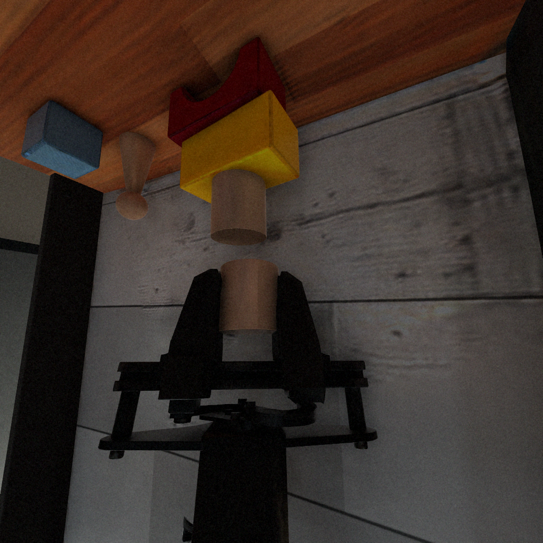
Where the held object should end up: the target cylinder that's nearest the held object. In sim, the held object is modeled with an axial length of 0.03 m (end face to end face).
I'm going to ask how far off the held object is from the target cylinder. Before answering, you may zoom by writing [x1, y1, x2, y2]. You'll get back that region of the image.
[140, 160, 320, 340]
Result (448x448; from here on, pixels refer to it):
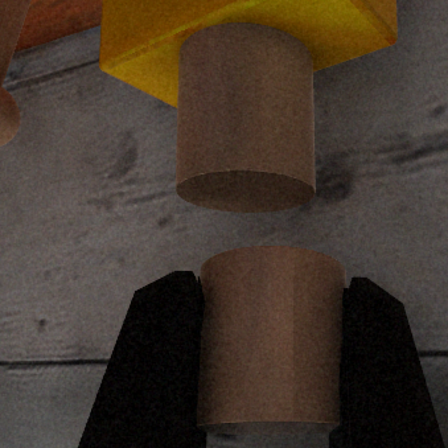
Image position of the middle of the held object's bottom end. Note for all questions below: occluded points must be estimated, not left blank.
[273, 272]
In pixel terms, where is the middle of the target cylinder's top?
[246, 195]
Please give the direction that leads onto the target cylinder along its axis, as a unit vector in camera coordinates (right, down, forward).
[-0.01, -0.99, 0.16]
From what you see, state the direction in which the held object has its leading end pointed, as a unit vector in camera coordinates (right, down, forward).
[-0.02, -0.94, 0.33]
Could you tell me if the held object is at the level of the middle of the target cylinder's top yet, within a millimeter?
No
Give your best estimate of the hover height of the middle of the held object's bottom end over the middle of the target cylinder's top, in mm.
16.7 mm
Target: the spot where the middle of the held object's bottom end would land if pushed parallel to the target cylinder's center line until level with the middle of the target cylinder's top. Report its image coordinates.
[274, 192]
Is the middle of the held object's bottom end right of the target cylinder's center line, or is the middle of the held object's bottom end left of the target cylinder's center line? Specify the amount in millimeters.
Right, 5.7 mm
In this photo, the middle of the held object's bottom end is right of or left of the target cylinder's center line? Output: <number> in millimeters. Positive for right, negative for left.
+5.7
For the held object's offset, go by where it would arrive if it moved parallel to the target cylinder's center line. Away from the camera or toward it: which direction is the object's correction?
Away from the camera.
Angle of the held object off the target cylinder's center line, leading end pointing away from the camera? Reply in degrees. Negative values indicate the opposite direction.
+10
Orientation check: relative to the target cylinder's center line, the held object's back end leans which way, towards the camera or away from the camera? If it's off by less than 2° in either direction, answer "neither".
Towards
